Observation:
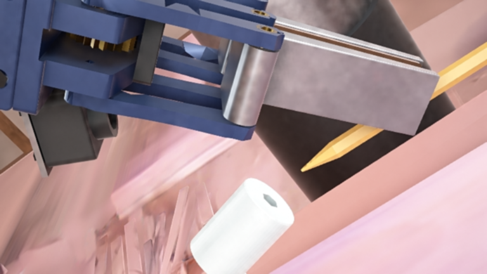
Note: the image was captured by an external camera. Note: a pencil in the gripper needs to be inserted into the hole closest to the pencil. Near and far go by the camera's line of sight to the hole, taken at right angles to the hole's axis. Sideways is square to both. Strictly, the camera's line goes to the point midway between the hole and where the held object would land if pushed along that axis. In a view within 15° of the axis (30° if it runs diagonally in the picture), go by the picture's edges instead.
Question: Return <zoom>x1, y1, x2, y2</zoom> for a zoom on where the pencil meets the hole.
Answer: <zoom>220, 70, 400, 250</zoom>
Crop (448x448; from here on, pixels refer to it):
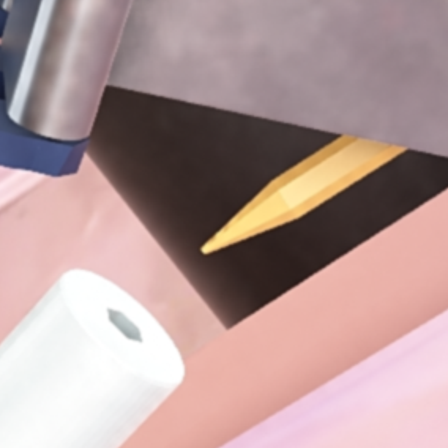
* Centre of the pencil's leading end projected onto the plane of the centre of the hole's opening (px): [125, 334]
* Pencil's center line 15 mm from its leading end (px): [291, 195]
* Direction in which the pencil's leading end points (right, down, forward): [-0.82, 0.54, 0.20]
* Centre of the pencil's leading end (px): [202, 251]

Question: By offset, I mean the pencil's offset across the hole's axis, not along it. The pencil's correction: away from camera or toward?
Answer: Away from the camera.

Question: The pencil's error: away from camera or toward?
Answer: Toward the camera.

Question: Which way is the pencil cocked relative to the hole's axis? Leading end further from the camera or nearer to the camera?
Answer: Nearer

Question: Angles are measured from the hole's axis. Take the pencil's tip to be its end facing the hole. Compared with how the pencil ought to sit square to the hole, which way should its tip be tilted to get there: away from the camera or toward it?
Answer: Away from the camera
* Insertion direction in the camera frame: [-0.63, 0.72, 0.30]
